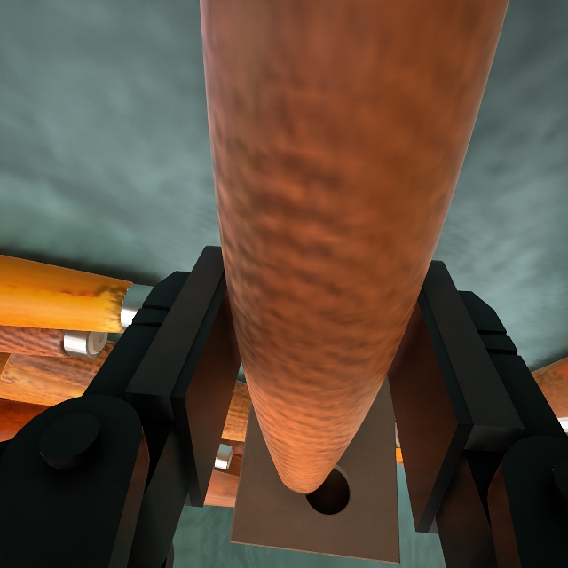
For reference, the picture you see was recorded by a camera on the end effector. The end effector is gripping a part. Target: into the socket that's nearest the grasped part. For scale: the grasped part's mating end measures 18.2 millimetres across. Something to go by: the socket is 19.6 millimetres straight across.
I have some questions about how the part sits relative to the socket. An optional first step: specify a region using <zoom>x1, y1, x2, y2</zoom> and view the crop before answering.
<zoom>190, 388, 370, 568</zoom>
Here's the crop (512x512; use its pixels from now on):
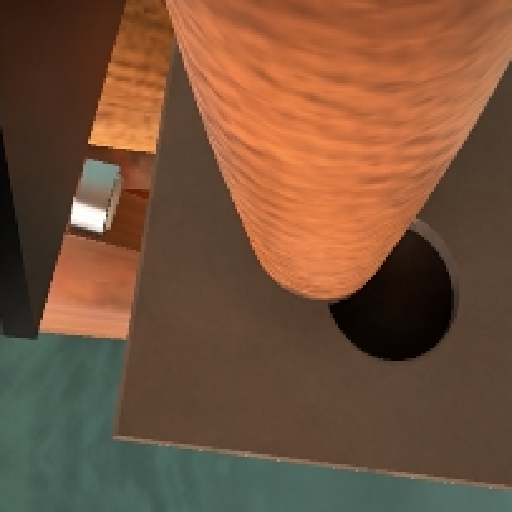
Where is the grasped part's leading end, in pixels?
(318, 240)
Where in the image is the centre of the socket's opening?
(392, 284)
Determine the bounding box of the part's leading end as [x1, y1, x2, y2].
[259, 179, 376, 305]
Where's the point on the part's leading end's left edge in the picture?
(259, 240)
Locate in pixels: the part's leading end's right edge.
(377, 240)
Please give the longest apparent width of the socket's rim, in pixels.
149 px
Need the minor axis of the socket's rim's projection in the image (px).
133 px
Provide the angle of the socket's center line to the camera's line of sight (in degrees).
7.3°
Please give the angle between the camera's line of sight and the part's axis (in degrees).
12.3°
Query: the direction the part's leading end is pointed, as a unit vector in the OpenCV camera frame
[0.01, 0.60, 0.80]
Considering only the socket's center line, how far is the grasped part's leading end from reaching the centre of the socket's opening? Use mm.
Hard to tell from nearly end-on: roughly 0 to 9 mm. A look from the side would settle it.
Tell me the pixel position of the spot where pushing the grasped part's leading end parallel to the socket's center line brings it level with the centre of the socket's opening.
(318, 244)
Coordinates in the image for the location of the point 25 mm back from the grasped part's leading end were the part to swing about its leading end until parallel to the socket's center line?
(316, 209)
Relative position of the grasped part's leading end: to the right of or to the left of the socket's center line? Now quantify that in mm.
Left, 11 mm
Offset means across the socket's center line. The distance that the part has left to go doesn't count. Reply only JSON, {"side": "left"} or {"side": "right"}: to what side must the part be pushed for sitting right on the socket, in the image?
{"side": "right"}
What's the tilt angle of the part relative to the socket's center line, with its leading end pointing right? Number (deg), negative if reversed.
-2.0
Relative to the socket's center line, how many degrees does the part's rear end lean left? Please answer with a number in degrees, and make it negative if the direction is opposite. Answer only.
-2.0
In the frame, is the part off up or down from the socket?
up
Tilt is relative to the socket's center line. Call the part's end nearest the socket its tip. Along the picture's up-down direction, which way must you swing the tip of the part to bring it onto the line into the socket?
Upward
